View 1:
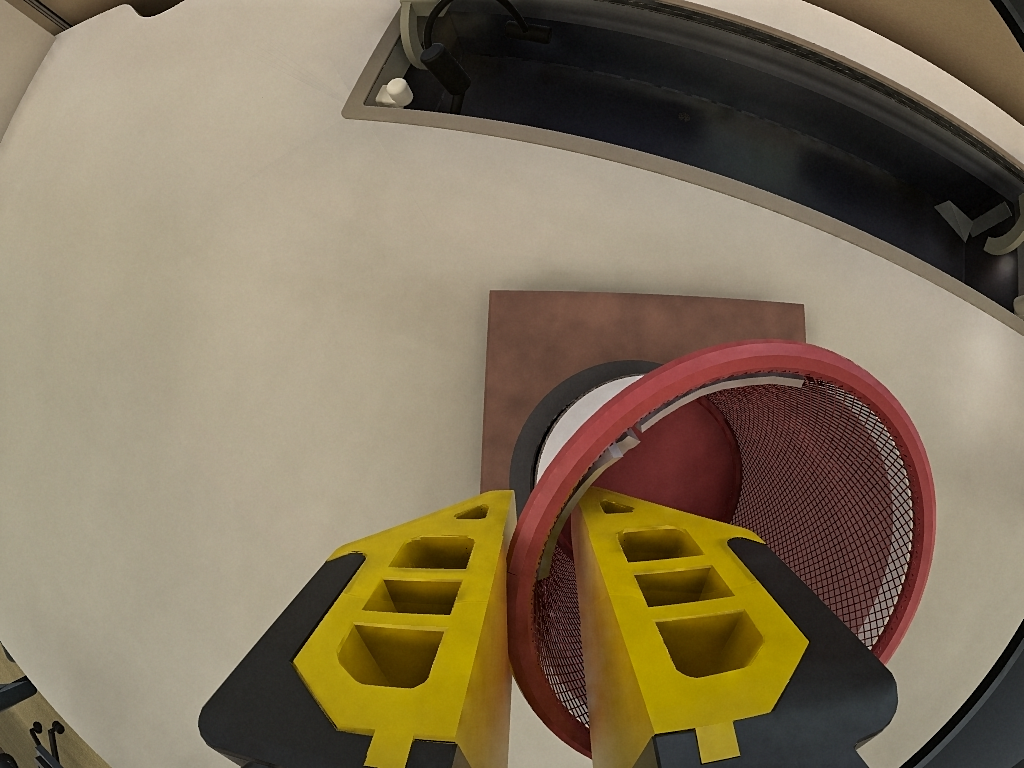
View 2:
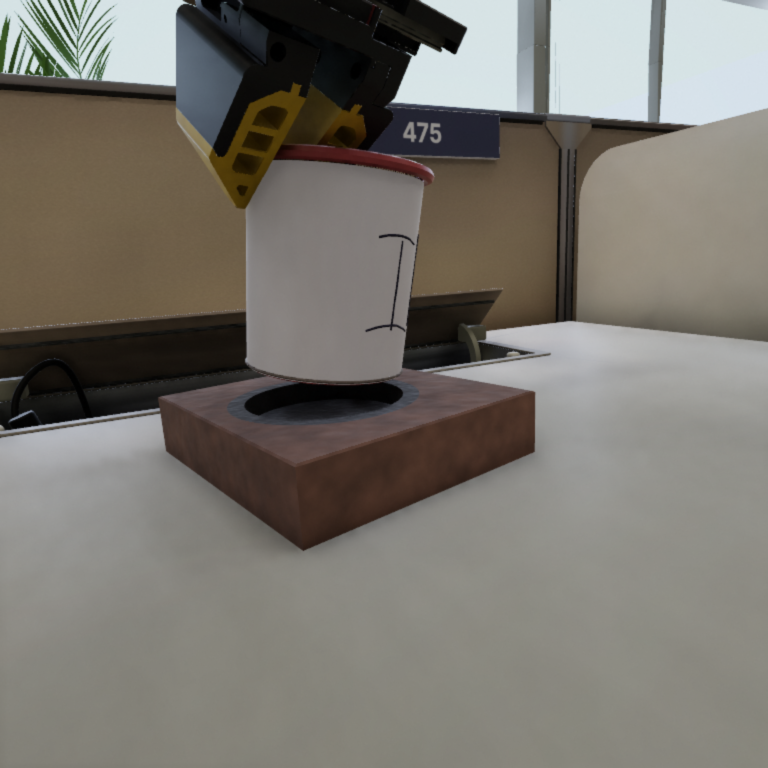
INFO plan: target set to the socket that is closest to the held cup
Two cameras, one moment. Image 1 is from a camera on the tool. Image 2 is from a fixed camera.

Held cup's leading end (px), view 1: (643, 482)
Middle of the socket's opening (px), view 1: (631, 482)
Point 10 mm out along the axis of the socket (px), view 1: (634, 485)
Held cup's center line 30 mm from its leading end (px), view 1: (664, 504)
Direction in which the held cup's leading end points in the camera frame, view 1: [0.04, -0.03, 1.00]
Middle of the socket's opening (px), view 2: (324, 396)
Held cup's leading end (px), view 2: (325, 367)
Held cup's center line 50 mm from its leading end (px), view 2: (331, 268)
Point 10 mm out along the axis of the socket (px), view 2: (323, 377)
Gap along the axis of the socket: 14.8 mm
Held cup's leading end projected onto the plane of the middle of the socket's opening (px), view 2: (327, 395)
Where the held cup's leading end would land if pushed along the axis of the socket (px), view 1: (638, 478)

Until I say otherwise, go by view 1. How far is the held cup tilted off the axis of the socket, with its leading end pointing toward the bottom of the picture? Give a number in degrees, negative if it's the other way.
-6

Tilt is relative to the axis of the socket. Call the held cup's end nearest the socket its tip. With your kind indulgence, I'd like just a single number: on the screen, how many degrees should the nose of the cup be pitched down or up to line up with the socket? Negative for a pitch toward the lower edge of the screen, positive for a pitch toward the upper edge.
-6°

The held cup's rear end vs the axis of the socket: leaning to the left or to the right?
Right

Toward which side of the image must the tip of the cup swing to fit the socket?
Right

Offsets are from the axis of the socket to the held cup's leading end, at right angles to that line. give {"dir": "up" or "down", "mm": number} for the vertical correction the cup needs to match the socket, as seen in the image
{"dir": "down", "mm": 1.8}

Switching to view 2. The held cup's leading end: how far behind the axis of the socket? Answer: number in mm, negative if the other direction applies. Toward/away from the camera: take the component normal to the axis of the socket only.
3.1

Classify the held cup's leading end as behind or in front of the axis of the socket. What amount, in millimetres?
Behind, 3.1 mm

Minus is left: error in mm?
1.4 mm

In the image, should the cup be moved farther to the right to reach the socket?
No
